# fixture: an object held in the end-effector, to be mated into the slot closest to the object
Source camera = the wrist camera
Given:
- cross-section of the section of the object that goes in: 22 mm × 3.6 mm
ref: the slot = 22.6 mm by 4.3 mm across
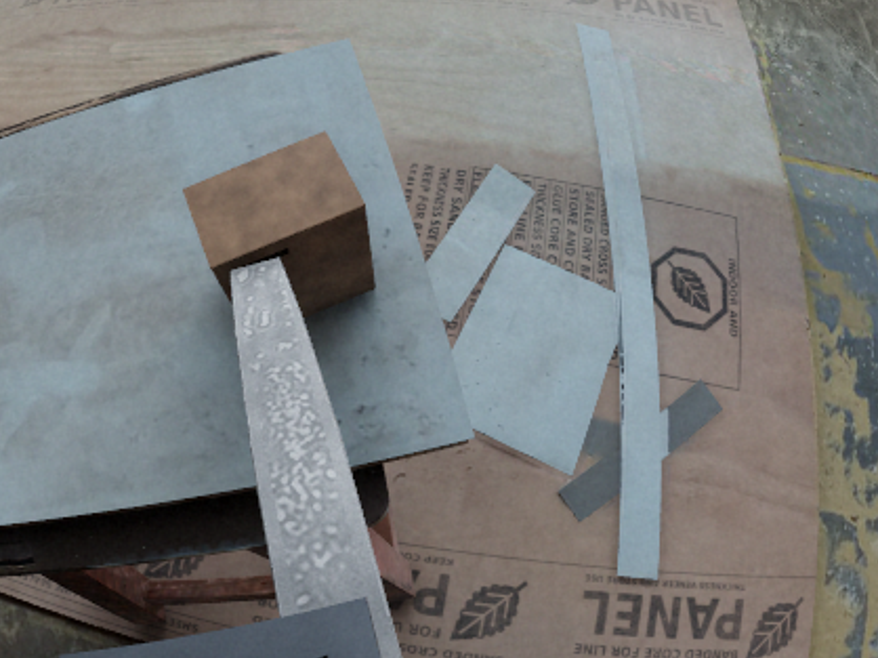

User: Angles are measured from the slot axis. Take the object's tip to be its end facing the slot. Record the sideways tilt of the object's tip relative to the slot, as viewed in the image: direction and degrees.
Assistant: Right, 6°

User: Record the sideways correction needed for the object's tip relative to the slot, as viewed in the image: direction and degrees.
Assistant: Left, 6°

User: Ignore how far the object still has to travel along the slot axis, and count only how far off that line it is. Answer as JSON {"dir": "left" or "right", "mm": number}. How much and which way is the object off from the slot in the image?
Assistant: {"dir": "left", "mm": 2.8}

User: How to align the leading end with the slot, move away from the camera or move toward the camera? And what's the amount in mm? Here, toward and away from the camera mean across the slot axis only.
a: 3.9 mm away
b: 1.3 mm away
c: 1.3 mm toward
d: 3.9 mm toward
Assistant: a

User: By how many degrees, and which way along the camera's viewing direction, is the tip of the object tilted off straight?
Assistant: 17° away from the camera

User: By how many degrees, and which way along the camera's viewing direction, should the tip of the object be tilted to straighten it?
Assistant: 17° toward the camera
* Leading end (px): (255, 266)
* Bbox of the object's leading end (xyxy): [228, 256, 281, 276]
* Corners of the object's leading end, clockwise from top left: (228, 271), (280, 256), (281, 262), (230, 276)
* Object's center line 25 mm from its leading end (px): (266, 314)
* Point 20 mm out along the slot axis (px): (279, 305)
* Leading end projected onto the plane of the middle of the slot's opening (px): (252, 259)
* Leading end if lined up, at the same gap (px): (264, 268)
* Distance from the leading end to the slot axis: 4.8 mm
